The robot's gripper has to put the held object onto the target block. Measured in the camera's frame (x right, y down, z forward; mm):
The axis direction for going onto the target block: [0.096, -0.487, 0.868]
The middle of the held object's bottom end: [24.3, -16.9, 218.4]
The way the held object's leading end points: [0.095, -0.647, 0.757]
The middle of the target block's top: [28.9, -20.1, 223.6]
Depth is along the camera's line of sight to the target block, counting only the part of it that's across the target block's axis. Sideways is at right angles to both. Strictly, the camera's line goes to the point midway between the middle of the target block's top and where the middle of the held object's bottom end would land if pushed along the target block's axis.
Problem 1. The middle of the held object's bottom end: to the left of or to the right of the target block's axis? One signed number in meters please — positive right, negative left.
-0.0040
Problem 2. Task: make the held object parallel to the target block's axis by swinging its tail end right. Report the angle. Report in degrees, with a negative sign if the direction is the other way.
0.9
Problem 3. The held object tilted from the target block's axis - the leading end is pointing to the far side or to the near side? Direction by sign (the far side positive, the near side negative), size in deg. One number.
-11.1
